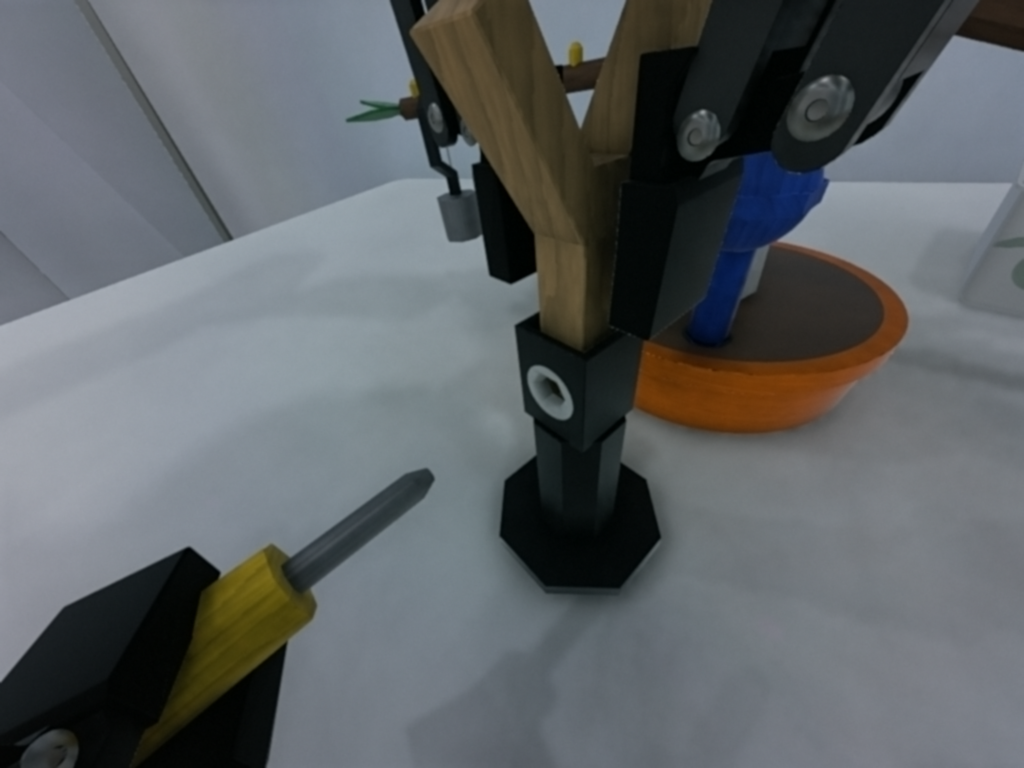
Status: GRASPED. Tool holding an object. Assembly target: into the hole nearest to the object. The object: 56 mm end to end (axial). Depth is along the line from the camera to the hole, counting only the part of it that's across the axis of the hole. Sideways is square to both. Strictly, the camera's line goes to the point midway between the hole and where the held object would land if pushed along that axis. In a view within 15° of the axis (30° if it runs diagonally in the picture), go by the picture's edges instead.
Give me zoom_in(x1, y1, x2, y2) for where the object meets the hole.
zoom_in(260, 360, 660, 760)
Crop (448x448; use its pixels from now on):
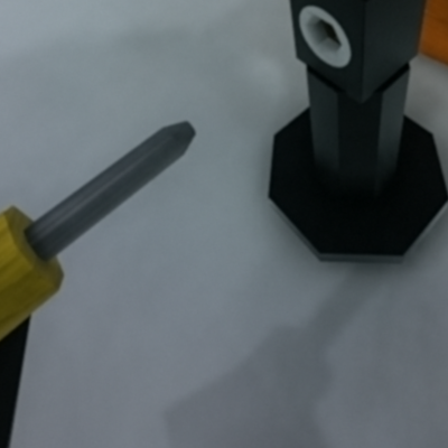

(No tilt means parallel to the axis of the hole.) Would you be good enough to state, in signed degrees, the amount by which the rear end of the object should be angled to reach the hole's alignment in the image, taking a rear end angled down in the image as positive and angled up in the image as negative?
-2°

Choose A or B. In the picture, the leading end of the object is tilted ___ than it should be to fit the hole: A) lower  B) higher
B

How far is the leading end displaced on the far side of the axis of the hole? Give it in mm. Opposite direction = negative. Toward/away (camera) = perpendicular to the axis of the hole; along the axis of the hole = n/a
+6.2

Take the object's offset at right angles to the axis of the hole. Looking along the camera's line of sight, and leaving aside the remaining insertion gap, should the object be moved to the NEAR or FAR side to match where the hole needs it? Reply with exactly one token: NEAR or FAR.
NEAR
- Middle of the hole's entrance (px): (323, 37)
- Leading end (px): (191, 126)
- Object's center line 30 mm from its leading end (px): (24, 254)
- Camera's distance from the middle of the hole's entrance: 8.1 cm
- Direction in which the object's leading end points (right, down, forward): [0.73, -0.52, 0.44]
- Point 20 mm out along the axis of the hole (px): (245, 93)
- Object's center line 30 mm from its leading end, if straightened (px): (19, 248)
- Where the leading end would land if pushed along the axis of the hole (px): (309, 42)
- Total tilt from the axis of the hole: 2°
